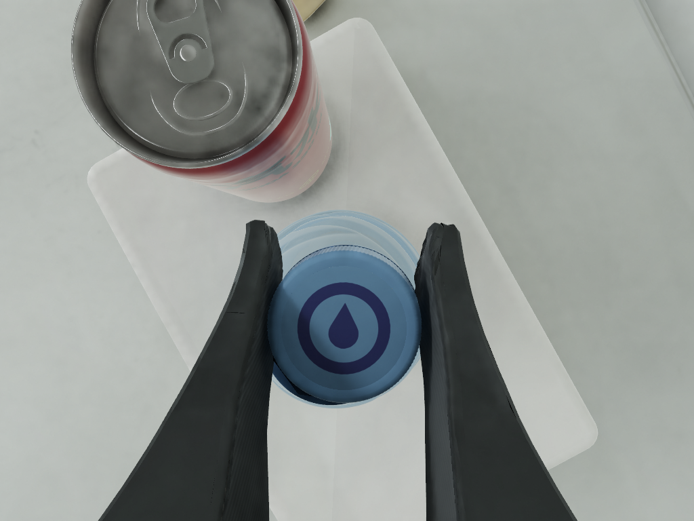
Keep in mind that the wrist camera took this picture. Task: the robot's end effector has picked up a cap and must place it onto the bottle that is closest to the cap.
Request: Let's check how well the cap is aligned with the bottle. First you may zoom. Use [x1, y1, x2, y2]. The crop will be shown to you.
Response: [210, 190, 480, 460]
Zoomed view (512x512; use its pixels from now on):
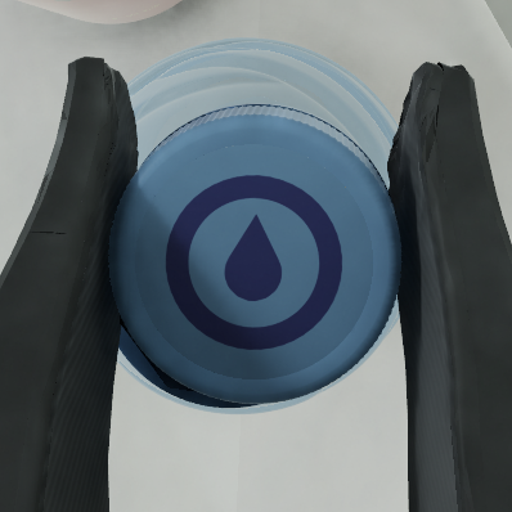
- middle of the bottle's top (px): [223, 294]
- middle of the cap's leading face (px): [258, 240]
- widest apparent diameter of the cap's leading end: 276 px
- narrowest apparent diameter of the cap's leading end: 271 px
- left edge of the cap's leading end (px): [121, 239]
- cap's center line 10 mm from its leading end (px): [255, 256]
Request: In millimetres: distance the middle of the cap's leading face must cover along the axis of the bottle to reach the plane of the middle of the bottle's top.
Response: Hard to tell when looking along the axis: roughly 0 to 14 mm. A side view would settle it.
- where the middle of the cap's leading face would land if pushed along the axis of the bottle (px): [259, 236]
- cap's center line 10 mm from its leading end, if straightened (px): [256, 252]
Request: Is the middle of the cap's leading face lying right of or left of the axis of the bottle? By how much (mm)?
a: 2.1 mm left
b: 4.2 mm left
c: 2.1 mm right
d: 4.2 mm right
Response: d
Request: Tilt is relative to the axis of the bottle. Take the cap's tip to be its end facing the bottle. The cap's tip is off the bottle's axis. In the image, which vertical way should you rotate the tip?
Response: Down
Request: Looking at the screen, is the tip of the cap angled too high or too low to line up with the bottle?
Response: Too high
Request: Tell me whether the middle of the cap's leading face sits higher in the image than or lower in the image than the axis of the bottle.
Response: higher
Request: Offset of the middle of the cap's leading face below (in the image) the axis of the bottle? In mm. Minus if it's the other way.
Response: -6.7
